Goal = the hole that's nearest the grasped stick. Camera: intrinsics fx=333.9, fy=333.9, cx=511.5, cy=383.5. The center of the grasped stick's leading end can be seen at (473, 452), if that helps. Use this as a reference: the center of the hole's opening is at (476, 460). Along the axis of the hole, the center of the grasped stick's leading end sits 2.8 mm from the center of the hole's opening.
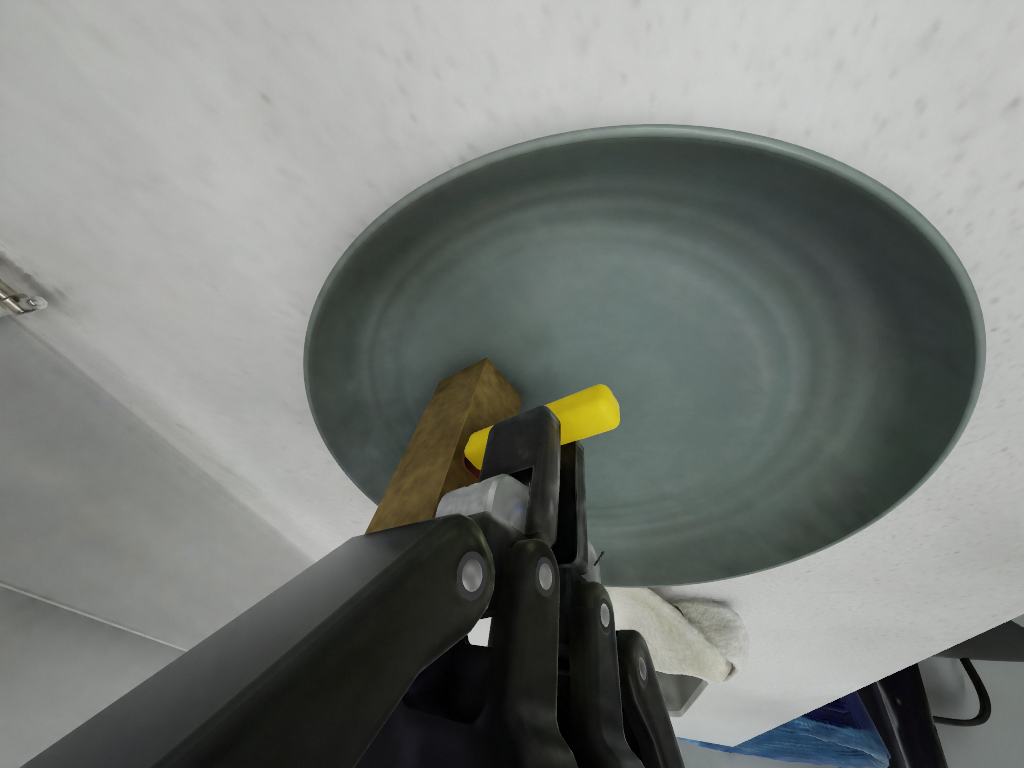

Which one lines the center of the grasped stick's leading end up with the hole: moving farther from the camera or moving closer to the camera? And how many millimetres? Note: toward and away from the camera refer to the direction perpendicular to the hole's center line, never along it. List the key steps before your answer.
Leading end at (473, 452), hole at (476, 460)
Gap along the axis ≈ 2.8 mm
Pushed straight in, it lands at (467, 455)
Its miss has a component of 7.1 px closer to the camera
Scale that way ≈ 1.75 px/mm
Offset = 7.1 / 1.75 = 4.1 mm
Final answer: Farther, 4.1 mm
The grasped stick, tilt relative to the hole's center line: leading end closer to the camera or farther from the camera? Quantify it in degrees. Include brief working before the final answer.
If it were straight, the grasped stick would be seen about 52° from end-on
It's seen about 51° from end-on
Its tail end leans 52 - 51 = 1° closer to the camera, so its leading end points farther from the camera
Final answer: Farther, 1°
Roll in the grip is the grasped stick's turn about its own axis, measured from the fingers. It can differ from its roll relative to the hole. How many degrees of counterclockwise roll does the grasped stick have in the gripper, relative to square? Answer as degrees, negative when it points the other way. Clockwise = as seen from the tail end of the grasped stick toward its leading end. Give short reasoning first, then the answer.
Across its leading end, its midline runs from (464, 443) to (482, 462)
Square in the fingers, that would run from (464, 445) to (482, 460)
So it's rolled about 8° clockwise
Final answer: -8
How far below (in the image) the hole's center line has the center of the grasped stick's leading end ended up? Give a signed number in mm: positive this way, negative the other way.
-2.8
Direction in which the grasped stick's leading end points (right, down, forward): [-0.80, 0.36, 0.48]
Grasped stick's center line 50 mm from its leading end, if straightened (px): (605, 405)
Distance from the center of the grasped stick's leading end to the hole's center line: 4.9 mm
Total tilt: 1°
